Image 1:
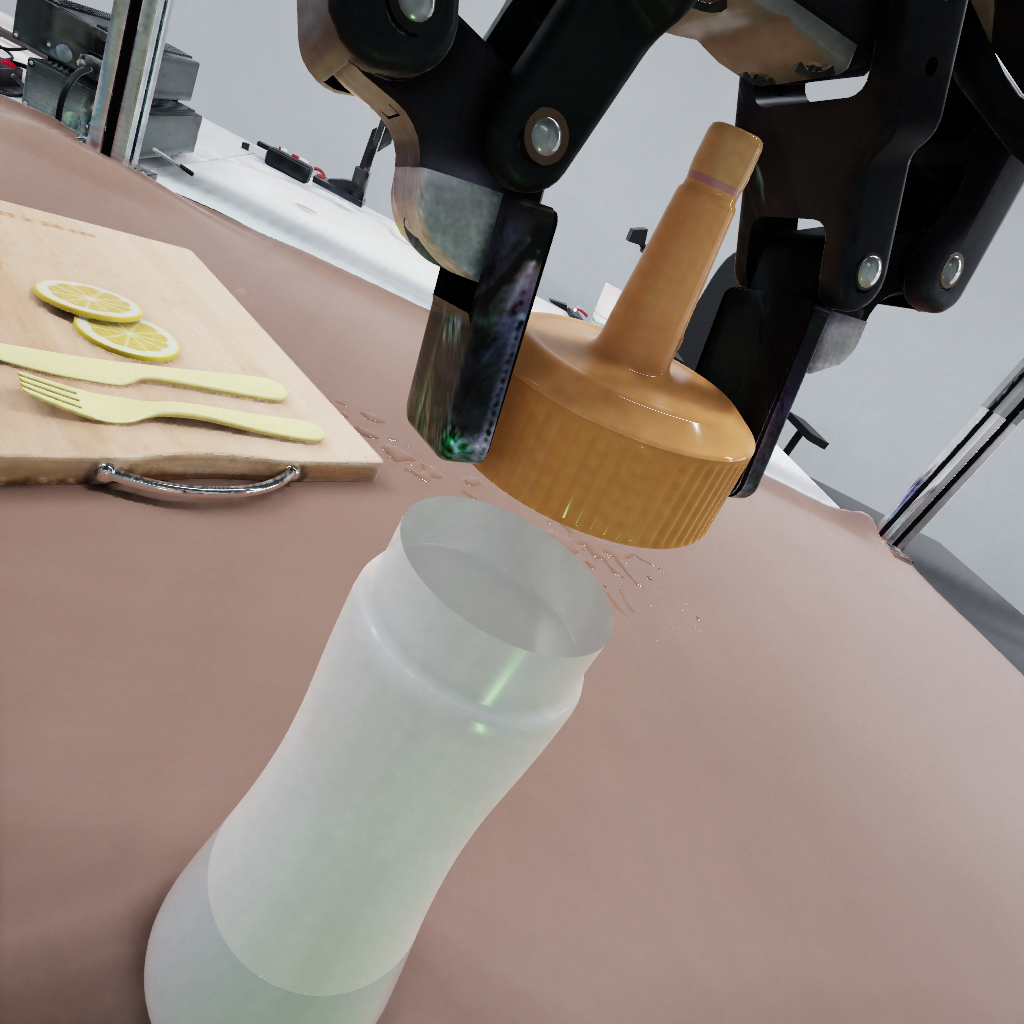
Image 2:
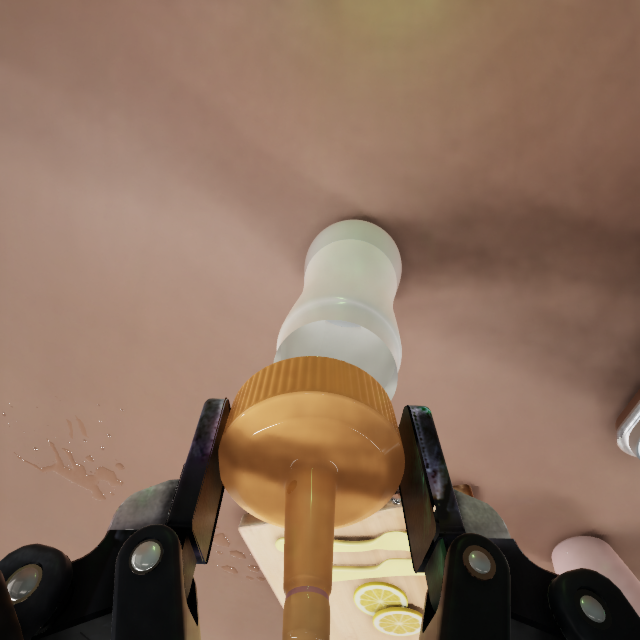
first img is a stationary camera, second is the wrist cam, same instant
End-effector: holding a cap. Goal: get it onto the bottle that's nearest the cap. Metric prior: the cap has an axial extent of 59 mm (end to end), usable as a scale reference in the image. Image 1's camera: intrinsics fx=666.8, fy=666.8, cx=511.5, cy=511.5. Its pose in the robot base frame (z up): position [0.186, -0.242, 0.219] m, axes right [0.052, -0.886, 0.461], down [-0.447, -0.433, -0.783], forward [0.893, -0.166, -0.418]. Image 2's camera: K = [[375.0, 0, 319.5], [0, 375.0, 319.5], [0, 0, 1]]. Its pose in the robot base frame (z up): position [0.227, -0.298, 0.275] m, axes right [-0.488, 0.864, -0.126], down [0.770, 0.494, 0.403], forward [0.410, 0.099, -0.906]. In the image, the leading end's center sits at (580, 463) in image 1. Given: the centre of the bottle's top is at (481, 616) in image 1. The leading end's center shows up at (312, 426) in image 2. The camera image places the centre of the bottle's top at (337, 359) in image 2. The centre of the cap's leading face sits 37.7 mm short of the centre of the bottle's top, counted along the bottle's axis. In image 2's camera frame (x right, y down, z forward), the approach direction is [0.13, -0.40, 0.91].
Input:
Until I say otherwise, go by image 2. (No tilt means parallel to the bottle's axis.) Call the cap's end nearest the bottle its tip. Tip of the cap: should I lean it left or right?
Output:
Right.
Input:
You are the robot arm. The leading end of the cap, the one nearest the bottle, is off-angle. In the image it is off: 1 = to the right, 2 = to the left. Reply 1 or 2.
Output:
2
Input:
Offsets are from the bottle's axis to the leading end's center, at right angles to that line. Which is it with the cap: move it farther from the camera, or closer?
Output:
Move it closer to the camera, 4.6 mm.
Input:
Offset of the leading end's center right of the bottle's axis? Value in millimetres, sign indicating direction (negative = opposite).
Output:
-4.1
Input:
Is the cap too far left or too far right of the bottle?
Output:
left
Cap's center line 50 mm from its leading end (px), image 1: (708, 194)
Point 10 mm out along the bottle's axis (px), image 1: (503, 581)
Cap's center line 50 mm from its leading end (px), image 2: (307, 593)
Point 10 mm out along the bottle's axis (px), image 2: (334, 371)
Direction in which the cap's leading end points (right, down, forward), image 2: [0.00, -0.42, 0.91]
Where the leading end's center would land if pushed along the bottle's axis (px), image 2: (325, 366)
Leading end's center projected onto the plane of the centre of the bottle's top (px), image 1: (492, 605)
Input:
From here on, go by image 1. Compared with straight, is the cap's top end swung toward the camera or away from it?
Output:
The top end is swung toward the camera.
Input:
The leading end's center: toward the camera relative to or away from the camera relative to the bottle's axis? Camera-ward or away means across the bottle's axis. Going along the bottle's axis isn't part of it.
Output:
Away
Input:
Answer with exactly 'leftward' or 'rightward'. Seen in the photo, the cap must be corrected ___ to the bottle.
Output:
leftward
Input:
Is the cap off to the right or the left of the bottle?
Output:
It's off to the right.
